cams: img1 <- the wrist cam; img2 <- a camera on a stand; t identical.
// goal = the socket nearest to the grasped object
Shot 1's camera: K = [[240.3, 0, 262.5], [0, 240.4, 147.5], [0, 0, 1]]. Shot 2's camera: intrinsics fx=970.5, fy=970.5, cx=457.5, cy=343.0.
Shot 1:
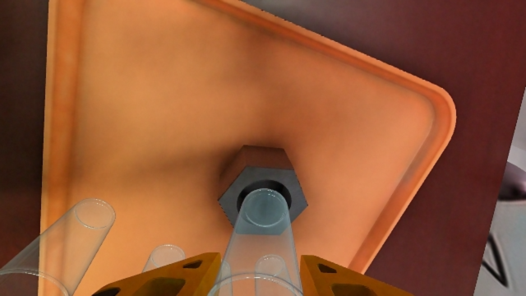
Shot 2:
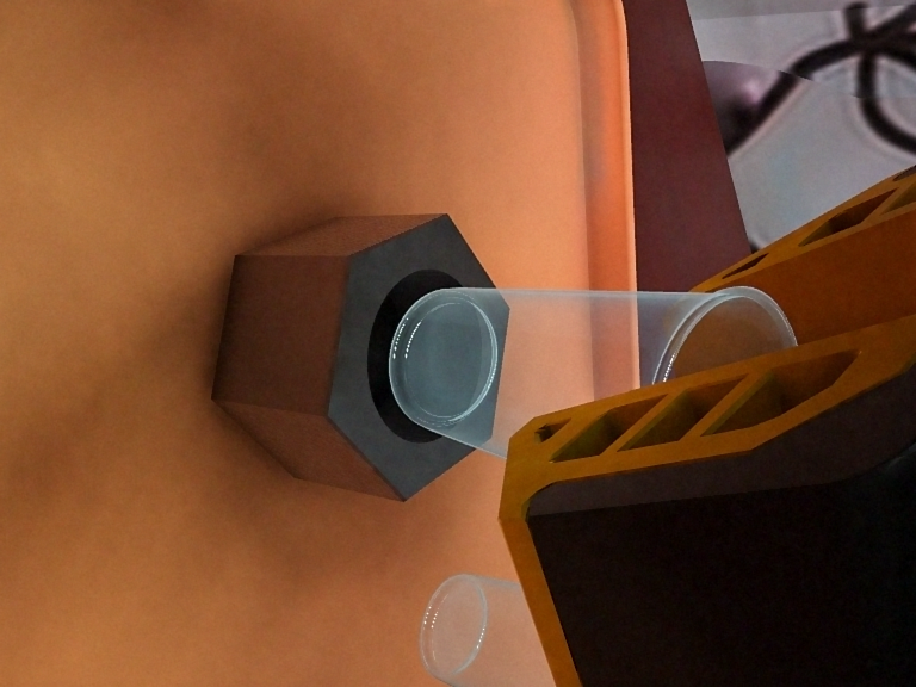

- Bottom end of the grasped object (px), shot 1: [264, 208]
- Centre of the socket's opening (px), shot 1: [264, 203]
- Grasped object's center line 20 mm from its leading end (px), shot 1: [262, 235]
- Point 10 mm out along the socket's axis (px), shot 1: [266, 215]
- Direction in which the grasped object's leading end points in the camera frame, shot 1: [0.06, -0.35, 0.93]
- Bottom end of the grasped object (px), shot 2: [445, 359]
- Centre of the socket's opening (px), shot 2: [428, 356]
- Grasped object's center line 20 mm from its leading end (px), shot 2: [532, 376]
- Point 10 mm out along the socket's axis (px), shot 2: [475, 360]
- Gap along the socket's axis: 3.8 mm
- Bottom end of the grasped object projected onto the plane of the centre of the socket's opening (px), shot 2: [428, 357]
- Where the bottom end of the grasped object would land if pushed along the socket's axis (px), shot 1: [264, 203]

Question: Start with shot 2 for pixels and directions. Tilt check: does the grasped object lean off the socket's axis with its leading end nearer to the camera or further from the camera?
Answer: Further

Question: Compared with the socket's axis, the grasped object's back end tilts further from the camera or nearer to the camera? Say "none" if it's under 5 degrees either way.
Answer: Nearer

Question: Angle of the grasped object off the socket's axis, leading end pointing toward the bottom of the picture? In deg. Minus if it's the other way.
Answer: -4

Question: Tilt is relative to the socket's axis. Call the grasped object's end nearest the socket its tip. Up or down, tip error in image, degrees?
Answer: Up 4°

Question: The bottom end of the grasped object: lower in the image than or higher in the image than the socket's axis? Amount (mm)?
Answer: 0.2 mm lower

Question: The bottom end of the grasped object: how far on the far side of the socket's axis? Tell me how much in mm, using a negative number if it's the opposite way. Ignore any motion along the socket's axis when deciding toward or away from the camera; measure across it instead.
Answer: -0.1

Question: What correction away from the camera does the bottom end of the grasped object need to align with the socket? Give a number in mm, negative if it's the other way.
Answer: 0.1

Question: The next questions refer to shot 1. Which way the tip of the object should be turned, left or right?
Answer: It should be turned to the left.
